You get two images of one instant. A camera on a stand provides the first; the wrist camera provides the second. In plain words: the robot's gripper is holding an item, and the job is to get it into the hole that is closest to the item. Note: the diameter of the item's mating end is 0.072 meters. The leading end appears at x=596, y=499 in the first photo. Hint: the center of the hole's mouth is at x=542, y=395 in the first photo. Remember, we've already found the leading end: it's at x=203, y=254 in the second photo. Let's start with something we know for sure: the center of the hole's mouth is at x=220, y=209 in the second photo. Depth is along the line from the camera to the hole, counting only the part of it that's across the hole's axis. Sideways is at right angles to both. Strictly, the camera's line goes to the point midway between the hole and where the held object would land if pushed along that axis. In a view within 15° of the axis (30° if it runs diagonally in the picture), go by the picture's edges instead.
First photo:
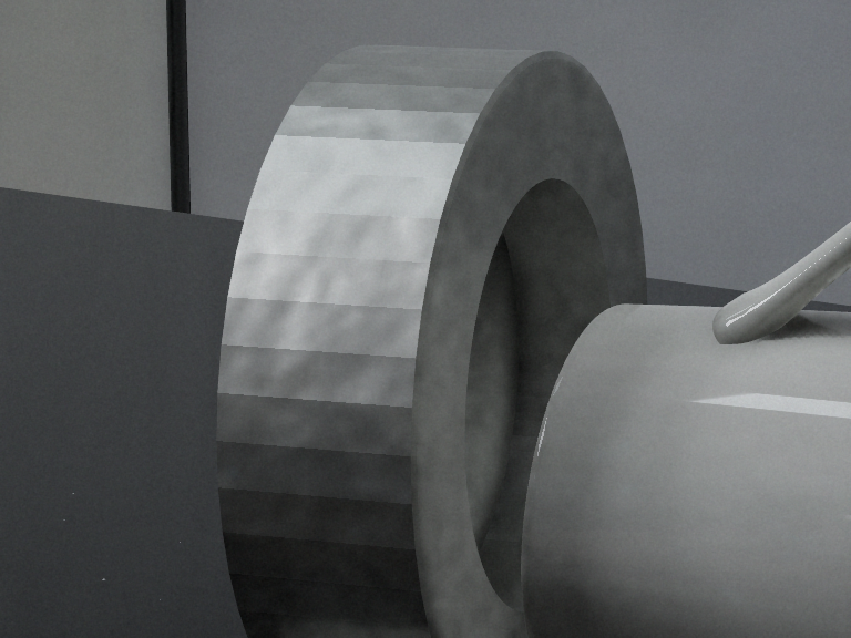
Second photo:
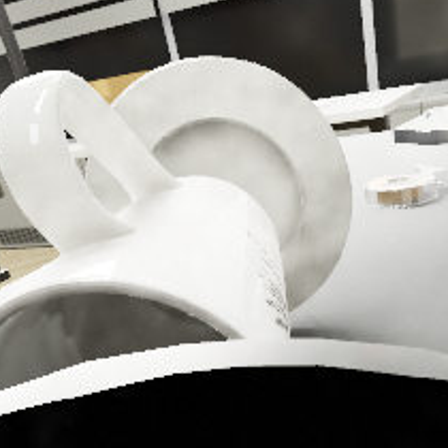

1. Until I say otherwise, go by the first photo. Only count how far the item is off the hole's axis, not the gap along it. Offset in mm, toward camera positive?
6.1 mm
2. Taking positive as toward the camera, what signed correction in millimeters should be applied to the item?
-6.1 mm
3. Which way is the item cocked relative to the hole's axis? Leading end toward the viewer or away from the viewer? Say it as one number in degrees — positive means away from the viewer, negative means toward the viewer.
1.8
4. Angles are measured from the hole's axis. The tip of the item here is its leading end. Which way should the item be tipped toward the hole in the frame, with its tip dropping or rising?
dropping
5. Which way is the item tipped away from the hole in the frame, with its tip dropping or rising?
rising
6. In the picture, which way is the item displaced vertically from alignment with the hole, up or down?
Down
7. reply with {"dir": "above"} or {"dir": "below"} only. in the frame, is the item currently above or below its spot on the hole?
{"dir": "below"}
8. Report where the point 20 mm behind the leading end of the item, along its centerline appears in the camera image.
x=704, y=516
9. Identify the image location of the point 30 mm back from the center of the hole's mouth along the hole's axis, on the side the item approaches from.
x=705, y=407
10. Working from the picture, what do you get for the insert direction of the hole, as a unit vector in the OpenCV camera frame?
[-0.93, -0.06, 0.37]
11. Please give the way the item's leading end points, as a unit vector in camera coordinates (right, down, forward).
[-0.91, -0.12, 0.40]
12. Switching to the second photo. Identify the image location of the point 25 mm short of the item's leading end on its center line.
x=194, y=276
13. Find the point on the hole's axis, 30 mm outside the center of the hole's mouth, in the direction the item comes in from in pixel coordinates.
x=213, y=225
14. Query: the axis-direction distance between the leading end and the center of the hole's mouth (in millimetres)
13.4
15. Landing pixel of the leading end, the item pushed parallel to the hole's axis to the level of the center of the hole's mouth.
x=207, y=245
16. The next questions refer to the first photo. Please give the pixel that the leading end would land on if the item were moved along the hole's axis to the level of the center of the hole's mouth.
x=523, y=493
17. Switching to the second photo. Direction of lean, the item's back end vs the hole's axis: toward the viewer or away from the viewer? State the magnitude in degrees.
4.0° away
